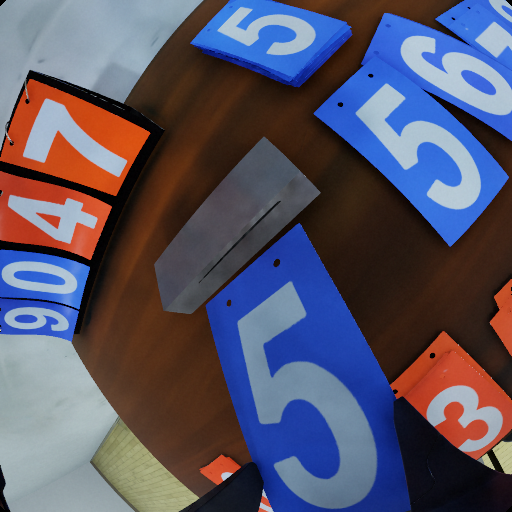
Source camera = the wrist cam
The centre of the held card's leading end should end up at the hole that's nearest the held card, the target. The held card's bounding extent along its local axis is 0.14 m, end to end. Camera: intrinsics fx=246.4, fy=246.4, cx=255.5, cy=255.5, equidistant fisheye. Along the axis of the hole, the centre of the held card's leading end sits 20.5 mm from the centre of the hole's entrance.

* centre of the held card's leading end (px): [245, 268]
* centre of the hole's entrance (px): [234, 245]
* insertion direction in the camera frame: [-0.39, -0.73, 0.56]
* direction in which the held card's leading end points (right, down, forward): [-0.32, -0.71, 0.62]
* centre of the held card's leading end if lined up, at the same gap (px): [246, 271]
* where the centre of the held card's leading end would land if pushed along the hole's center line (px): [233, 242]
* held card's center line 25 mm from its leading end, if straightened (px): [263, 305]
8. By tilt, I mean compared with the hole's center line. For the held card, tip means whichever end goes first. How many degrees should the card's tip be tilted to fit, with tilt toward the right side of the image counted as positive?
-3.2°
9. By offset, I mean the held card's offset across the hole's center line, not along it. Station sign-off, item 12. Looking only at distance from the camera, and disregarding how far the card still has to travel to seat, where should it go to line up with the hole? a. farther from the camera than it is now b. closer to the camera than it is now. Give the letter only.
a
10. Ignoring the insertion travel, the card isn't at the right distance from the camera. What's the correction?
Move it farther from the camera.
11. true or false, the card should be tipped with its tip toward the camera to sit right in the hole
true
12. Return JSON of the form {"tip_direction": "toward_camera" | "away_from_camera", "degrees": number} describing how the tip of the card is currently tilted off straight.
{"tip_direction": "away_from_camera", "degrees": 4.5}
